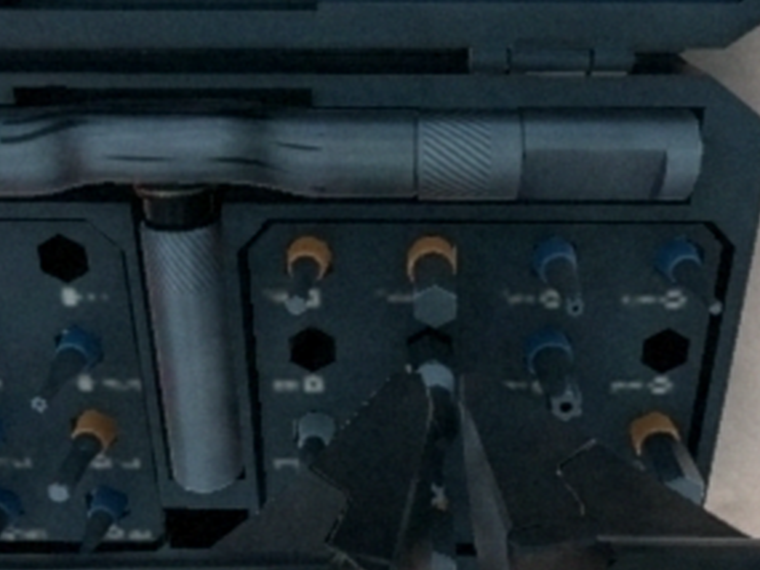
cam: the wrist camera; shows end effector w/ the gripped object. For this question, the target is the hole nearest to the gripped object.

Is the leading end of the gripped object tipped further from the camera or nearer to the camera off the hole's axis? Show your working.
Leading end at (427, 355)
20 mm back along its center line: (438, 420)
If it were straight, that would be at (432, 437)
The difference has a component of 15.3 px nearer to the camera
At about 6.48 px/mm, that's 15.3 / 6.48 = 2.4 mm
Its rear end leans asin(2.4 / 20) = 7° that way, so its leading end points further from the camera
Answer: further
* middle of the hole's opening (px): (429, 350)
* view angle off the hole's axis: 31°
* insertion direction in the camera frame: [0.00, -0.39, 0.92]
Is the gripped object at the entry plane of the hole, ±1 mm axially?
yes
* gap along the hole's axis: 0.6 mm
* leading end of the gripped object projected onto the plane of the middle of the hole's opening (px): (427, 353)
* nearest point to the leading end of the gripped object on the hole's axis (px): (430, 352)
